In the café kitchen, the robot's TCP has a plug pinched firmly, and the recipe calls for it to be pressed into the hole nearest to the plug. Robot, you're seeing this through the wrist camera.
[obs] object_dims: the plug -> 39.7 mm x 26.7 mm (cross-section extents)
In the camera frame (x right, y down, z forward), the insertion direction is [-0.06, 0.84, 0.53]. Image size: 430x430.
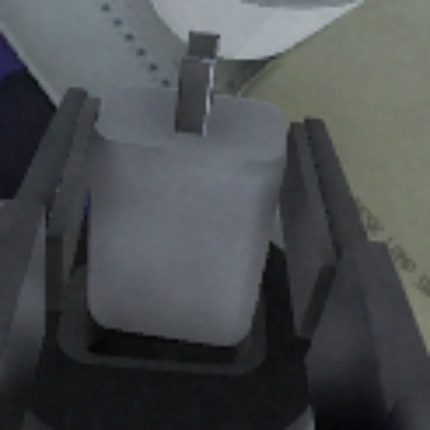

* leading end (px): (172, 303)
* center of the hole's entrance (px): (164, 314)
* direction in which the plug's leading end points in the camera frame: [-0.08, 0.85, 0.52]
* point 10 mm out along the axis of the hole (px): (166, 287)
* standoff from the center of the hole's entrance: 6 mm
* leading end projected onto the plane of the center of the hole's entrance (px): (170, 320)
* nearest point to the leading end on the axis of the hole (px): (165, 298)
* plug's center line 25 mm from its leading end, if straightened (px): (179, 227)
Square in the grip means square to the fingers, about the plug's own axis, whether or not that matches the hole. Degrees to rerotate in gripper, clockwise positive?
-6°
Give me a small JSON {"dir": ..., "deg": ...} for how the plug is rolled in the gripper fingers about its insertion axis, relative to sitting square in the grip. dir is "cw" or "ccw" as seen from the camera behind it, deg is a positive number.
{"dir": "cw", "deg": 6}
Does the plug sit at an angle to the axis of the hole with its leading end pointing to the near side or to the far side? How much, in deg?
1° to the near side
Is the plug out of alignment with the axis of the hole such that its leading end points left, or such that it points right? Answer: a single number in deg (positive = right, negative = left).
-1
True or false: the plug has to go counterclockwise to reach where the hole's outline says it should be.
True.
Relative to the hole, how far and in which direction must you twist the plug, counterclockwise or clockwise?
Twist it 5° counterclockwise.
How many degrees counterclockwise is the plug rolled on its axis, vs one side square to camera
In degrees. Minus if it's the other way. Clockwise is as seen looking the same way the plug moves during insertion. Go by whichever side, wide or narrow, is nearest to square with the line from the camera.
-3
